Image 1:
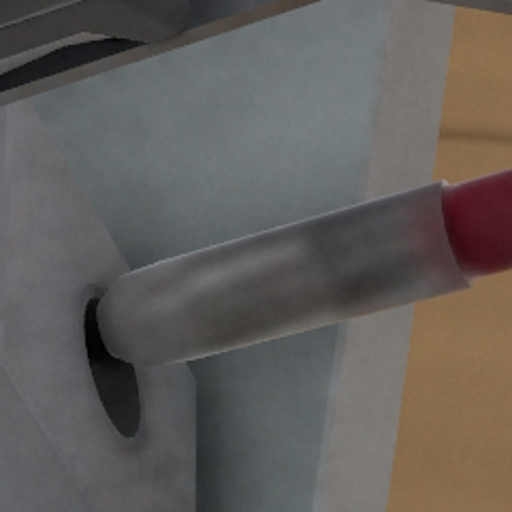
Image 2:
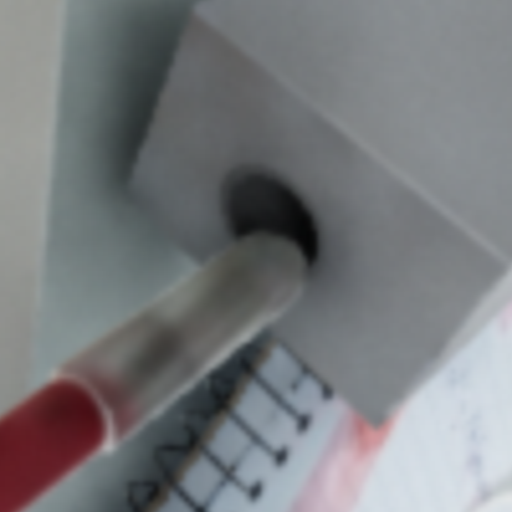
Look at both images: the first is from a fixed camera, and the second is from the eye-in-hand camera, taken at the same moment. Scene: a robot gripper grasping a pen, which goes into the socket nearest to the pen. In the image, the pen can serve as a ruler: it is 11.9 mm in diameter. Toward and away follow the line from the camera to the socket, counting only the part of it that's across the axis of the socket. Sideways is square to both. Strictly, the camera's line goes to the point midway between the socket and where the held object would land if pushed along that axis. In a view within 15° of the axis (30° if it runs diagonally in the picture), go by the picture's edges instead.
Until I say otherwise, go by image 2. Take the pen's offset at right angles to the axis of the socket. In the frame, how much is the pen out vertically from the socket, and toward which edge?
4.7 mm, toward the bottom edge

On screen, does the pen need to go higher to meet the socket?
Yes
